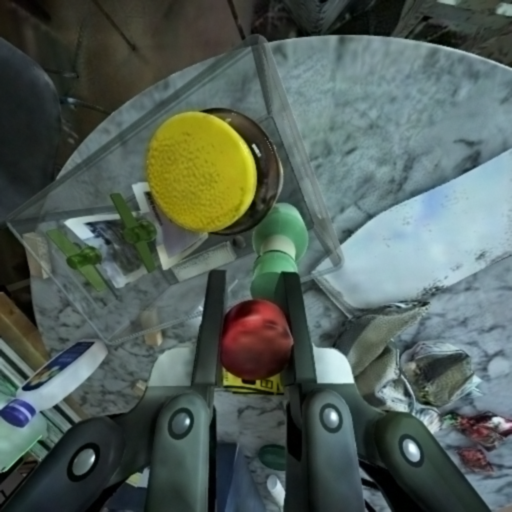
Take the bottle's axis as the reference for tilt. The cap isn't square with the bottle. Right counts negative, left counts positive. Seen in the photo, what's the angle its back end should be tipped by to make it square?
10°
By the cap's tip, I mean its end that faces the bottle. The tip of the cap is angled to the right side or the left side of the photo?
It is angled to the left side.
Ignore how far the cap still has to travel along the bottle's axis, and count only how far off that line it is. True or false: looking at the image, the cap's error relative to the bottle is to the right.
False
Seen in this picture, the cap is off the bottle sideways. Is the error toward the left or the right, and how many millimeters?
Toward the left, 4.8 mm
